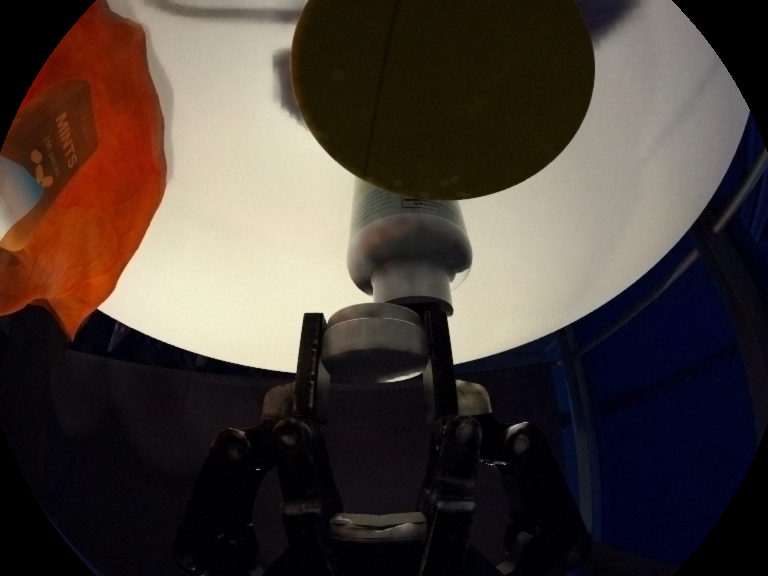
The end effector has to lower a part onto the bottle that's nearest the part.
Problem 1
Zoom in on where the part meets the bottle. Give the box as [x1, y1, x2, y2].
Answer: [220, 170, 500, 450]
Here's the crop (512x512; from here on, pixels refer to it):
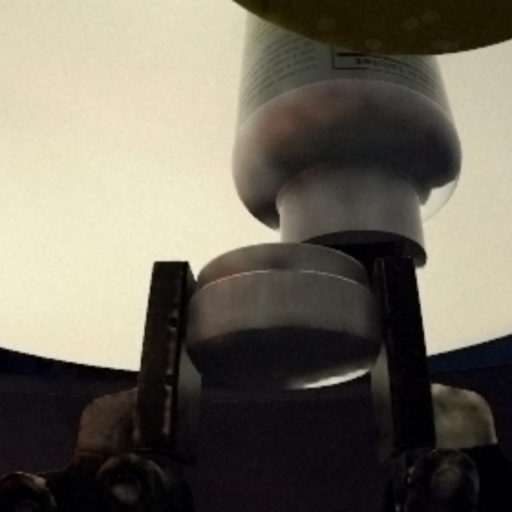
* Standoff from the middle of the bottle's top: 4.8 mm
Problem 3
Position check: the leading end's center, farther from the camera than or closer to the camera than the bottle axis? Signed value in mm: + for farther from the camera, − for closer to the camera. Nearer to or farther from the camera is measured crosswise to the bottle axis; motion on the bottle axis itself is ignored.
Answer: -0.8
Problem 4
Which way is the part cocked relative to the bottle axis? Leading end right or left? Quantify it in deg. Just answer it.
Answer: Left, 1°
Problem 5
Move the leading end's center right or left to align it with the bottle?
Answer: Right
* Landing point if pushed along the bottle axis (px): (282, 266)
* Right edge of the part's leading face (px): (368, 283)
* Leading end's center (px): (282, 287)
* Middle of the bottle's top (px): (353, 266)
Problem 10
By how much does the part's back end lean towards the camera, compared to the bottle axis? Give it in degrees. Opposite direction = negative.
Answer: 3
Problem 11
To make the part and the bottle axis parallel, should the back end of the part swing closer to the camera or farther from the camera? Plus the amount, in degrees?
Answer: Farther, 3°
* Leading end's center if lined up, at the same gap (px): (354, 286)
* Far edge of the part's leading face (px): (288, 320)
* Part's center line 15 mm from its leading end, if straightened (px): (282, 356)
